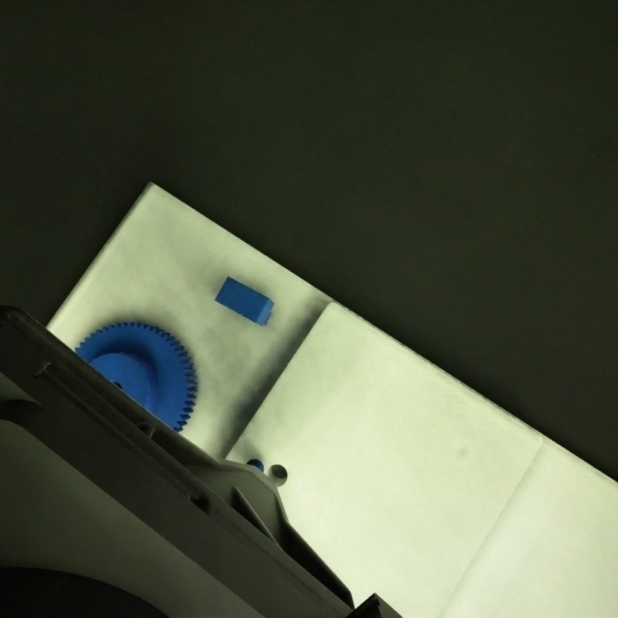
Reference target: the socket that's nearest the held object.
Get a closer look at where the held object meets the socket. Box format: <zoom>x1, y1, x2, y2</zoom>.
<zoom>200, 420, 300, 520</zoom>
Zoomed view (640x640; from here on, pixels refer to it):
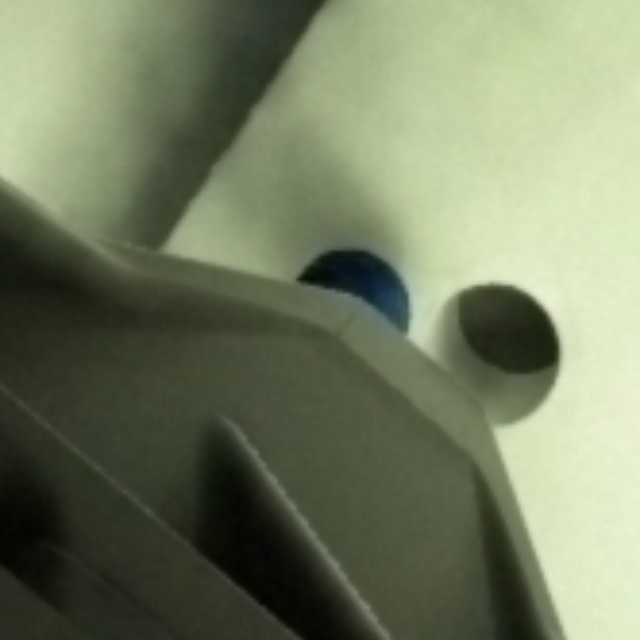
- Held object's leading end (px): (351, 308)
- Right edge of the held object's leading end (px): (411, 310)
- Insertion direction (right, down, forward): [0.08, 0.13, 0.99]
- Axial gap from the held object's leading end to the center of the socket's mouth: 2.7 mm
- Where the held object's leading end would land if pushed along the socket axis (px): (359, 299)

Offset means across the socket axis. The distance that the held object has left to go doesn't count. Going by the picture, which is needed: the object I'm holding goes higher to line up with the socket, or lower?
lower
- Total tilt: 7°
